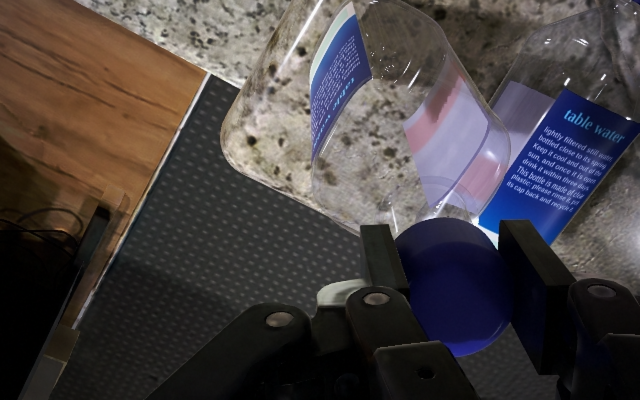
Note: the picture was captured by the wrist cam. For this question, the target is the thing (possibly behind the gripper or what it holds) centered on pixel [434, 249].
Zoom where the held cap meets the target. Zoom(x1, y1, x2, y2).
zoom(340, 200, 540, 400)
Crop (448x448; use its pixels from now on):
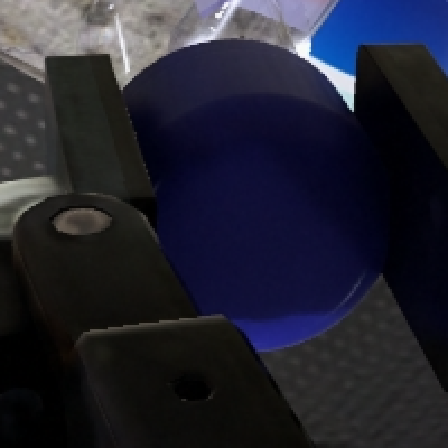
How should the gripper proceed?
Swing the held cap's rear end 4° left and 12° away from the camera, pivoting on its leading end. Shift the held cap 2.6 mm away from the camera. Then slide it straight on.
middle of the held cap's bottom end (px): (223, 161)
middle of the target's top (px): (211, 111)
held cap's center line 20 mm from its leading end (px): (260, 242)
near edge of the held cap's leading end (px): (186, 45)
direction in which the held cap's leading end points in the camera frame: [-0.02, -0.32, 0.95]
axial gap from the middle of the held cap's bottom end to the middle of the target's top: 13.4 mm
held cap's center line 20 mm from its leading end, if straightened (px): (258, 277)
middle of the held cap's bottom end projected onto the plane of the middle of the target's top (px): (204, 96)
